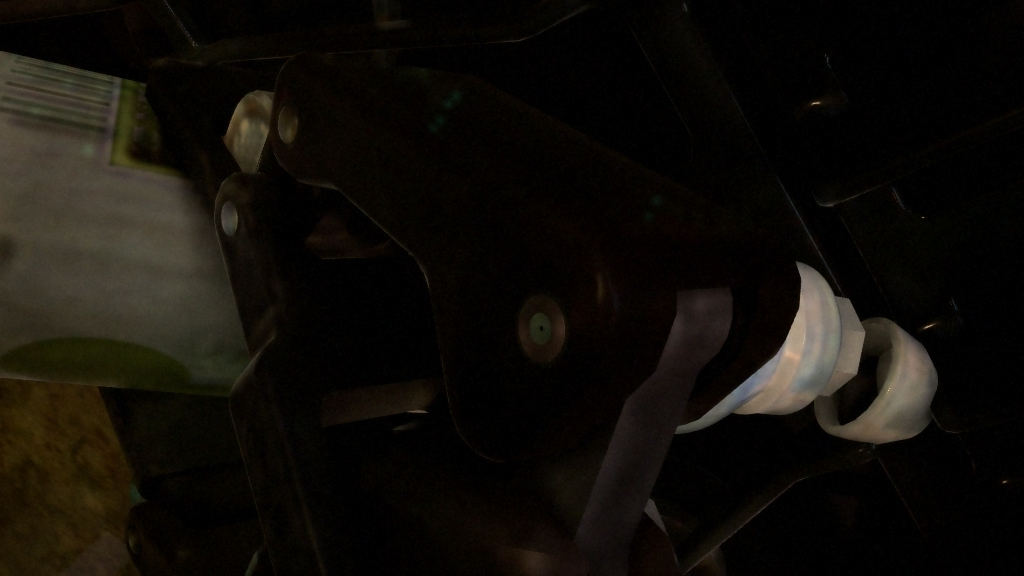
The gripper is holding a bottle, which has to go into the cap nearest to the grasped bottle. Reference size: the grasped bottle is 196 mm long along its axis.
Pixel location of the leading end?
(824, 343)

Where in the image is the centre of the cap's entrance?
(853, 373)

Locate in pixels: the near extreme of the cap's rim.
(882, 388)

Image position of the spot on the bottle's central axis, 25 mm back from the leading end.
(745, 331)

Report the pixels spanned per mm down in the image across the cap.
4.1

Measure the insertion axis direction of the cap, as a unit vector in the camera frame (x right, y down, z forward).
[0.89, 0.42, 0.17]

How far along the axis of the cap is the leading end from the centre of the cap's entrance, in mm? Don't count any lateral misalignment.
9 mm

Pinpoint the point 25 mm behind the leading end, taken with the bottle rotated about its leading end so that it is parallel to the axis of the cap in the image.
(739, 302)

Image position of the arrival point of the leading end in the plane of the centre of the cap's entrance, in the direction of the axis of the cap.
(852, 357)

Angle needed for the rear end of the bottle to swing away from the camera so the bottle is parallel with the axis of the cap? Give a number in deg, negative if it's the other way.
+18

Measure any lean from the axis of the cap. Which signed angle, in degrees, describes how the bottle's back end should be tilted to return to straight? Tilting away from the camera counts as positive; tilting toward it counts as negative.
+18°

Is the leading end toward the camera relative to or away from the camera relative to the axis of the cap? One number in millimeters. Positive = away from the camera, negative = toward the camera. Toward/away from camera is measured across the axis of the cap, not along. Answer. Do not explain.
+4

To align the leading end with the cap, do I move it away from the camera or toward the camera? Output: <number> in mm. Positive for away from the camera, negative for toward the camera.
-4

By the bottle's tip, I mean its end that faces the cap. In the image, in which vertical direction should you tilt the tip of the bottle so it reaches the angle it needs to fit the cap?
Down

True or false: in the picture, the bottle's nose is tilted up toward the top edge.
True
